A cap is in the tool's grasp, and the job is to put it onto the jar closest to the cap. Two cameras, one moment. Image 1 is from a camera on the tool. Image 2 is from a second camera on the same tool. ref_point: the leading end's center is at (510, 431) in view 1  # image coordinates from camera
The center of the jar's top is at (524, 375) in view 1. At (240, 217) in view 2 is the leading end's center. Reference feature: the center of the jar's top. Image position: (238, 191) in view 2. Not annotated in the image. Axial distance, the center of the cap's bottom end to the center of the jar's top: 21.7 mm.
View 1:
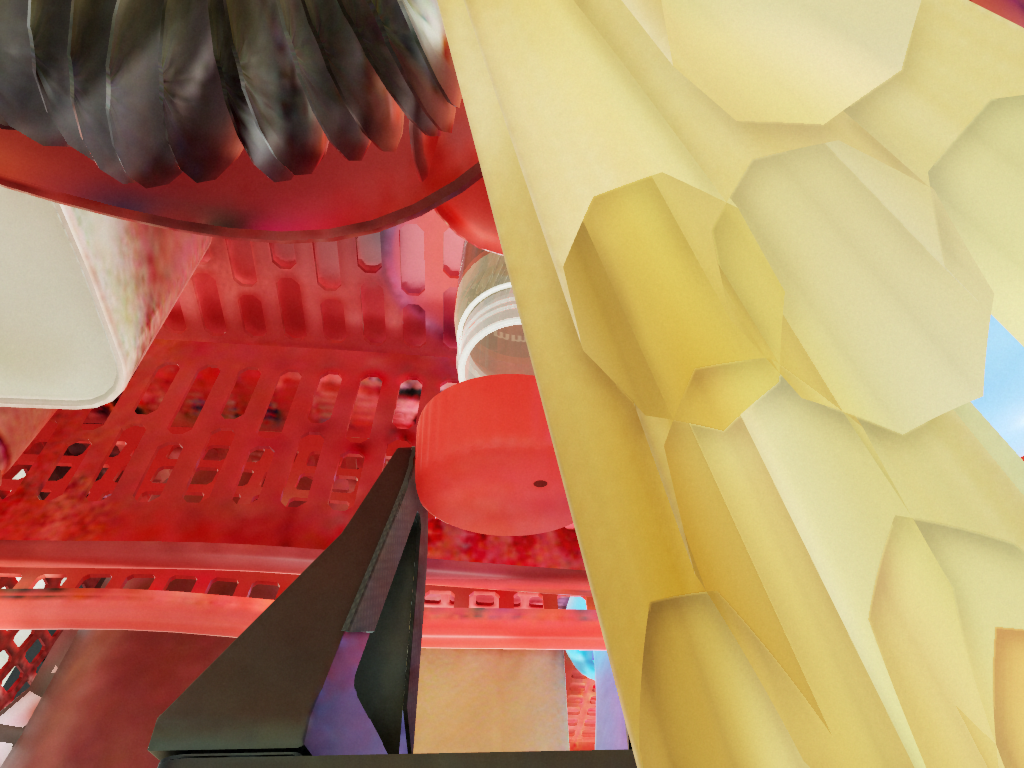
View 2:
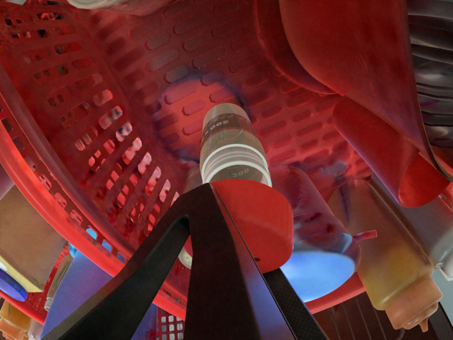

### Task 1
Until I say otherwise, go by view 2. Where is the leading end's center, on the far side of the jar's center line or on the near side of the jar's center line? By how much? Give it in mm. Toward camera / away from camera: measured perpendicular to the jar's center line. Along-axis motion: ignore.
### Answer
Near side, 3.3 mm
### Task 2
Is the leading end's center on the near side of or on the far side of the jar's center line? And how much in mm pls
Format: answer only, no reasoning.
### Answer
Near side, 3.3 mm
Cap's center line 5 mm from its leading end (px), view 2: (239, 227)
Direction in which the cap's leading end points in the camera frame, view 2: [0.15, -0.62, 0.77]
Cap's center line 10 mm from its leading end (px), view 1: (510, 468)
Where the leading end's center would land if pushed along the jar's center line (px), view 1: (511, 375)
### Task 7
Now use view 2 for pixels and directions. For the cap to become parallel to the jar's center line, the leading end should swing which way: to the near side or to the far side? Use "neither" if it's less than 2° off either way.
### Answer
Far side
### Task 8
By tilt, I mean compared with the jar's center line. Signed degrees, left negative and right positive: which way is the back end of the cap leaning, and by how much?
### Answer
-13°
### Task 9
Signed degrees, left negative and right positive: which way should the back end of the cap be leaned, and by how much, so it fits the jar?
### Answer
+13°
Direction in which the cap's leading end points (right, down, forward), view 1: [0.00, -0.79, 0.62]
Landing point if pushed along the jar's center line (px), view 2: (235, 186)
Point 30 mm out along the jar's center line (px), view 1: (525, 457)
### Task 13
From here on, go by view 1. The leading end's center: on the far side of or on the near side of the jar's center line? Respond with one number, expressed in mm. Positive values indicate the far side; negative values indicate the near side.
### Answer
-0.2
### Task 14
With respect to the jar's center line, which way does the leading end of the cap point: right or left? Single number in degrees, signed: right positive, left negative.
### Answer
-1
